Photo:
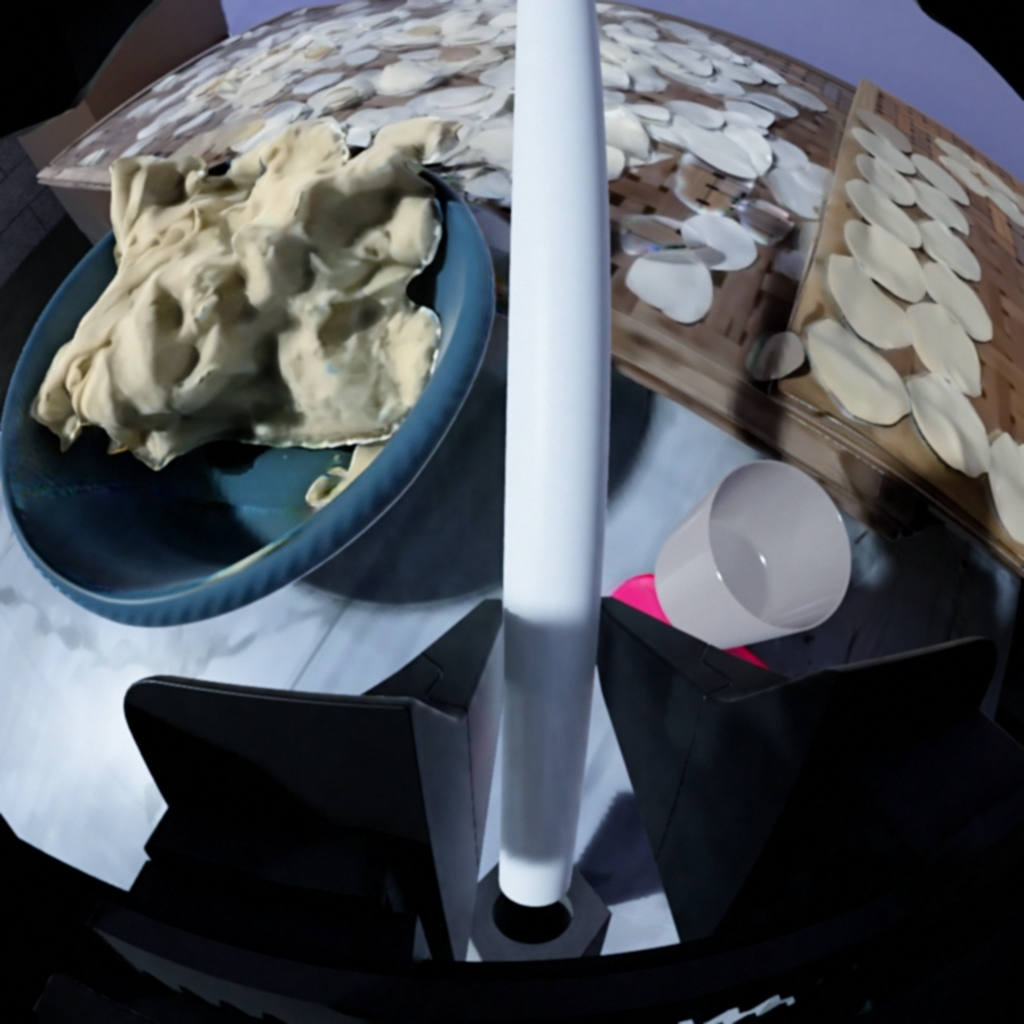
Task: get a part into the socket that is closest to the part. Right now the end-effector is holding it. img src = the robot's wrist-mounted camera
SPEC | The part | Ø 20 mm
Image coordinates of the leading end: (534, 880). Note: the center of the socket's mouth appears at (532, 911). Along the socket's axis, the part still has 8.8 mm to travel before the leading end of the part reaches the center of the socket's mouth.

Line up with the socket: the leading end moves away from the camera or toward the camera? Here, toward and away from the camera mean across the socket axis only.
Toward

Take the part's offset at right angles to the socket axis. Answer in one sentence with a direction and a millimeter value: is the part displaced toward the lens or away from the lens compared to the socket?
It is displaced 6.0 mm away from the lens.

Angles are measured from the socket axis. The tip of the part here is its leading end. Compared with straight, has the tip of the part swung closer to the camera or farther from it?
closer

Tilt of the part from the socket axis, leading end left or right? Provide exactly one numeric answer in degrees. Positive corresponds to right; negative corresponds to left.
-1

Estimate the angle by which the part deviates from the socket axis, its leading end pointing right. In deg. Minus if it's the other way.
-1

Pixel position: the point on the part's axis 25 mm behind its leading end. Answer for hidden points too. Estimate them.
(539, 822)

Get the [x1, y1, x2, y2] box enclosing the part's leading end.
[499, 856, 570, 906]

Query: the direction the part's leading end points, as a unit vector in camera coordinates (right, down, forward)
[-0.02, 0.99, 0.15]

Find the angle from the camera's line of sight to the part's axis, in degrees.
39°

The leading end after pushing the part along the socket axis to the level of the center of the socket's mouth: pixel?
(534, 895)
